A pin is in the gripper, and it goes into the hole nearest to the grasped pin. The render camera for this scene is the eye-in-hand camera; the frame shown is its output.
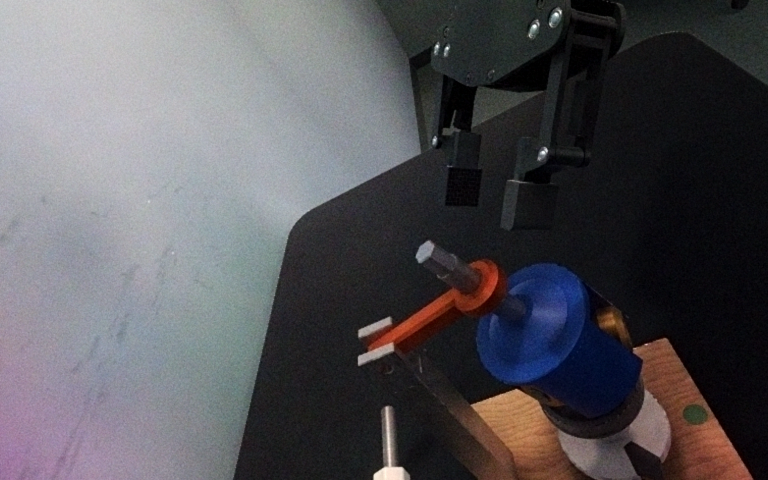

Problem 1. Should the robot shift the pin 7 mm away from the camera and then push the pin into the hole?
Yes. It's already straight, so go ahead.
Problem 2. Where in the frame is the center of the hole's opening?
(386, 369)
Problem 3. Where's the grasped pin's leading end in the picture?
(388, 408)
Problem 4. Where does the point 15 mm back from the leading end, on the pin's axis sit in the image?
(389, 441)
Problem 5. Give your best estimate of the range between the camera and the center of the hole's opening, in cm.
24.5 cm
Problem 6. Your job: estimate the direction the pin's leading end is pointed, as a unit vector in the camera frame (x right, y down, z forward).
[-0.04, -0.64, 0.76]
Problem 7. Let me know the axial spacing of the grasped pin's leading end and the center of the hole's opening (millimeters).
26
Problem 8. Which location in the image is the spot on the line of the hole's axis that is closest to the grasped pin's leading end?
(387, 417)
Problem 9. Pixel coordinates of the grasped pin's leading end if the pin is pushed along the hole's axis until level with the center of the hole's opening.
(386, 359)
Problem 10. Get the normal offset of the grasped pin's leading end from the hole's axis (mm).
7
